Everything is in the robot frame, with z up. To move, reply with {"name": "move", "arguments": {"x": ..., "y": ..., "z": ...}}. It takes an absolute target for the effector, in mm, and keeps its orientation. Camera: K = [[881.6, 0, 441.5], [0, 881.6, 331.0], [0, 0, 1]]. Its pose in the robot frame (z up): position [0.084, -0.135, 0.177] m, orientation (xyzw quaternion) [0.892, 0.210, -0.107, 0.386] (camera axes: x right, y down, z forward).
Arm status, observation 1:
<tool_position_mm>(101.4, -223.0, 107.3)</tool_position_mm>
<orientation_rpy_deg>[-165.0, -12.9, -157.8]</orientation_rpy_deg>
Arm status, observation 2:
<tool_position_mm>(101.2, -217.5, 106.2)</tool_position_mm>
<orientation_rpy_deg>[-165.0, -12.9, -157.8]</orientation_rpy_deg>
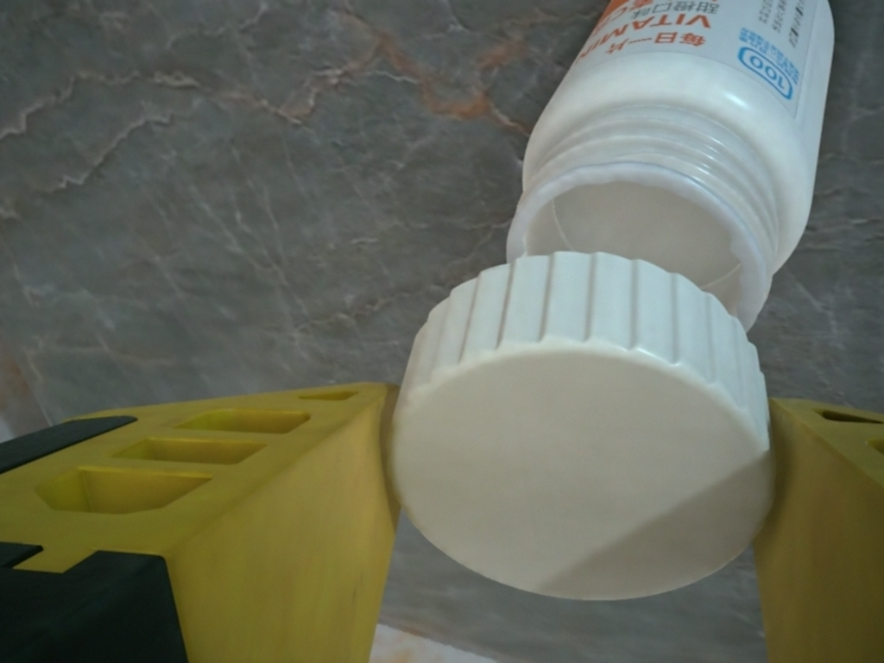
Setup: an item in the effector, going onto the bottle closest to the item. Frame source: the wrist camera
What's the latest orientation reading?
[-165.0, -12.9, -157.8]

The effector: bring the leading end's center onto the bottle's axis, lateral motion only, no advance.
{"name": "move", "arguments": {"x": 102.1, "y": -217.5, "z": 106.2}}

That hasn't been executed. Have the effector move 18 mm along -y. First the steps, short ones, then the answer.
Now at (101.2, -217.5, 106.2)
Move by (0.0, -18.0, 0.0)
x: 101.2 + 0.0 = 101.2
y: -217.5 - 18.0 = -235.5
z: 106.2 + 0.0 = 106.2
Answer: {"name": "move", "arguments": {"x": 101.2, "y": -235.5, "z": 106.2}}
